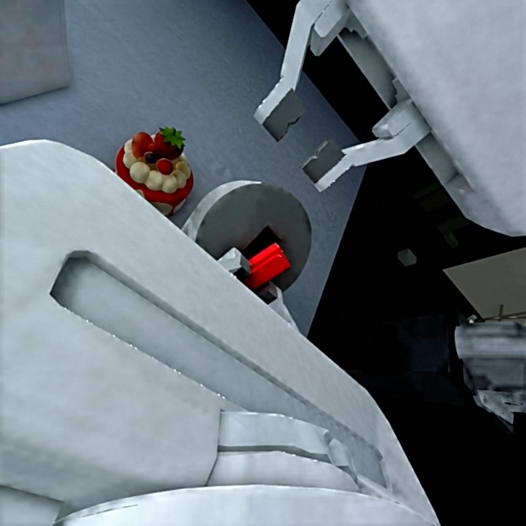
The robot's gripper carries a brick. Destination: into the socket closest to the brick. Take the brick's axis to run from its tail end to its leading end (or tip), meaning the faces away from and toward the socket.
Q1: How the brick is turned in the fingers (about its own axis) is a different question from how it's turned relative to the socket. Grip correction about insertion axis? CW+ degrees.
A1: -12°

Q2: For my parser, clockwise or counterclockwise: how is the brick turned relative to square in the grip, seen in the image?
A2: clockwise

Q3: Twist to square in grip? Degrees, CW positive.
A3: -12°

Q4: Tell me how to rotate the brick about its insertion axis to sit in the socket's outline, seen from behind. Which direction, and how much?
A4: Counterclockwise, 11 degrees

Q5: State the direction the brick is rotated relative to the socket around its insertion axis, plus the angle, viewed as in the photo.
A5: clockwise, 11°

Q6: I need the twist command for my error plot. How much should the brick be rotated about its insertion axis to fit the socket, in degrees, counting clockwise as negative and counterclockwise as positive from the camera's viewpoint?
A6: 11°

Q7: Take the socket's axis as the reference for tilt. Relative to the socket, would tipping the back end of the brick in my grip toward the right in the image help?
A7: Yes

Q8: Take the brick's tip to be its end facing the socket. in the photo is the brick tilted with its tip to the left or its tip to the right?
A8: right

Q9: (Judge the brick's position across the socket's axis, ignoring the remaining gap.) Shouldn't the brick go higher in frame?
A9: Yes

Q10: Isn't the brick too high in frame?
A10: No

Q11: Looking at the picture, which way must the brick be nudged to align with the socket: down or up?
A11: Up
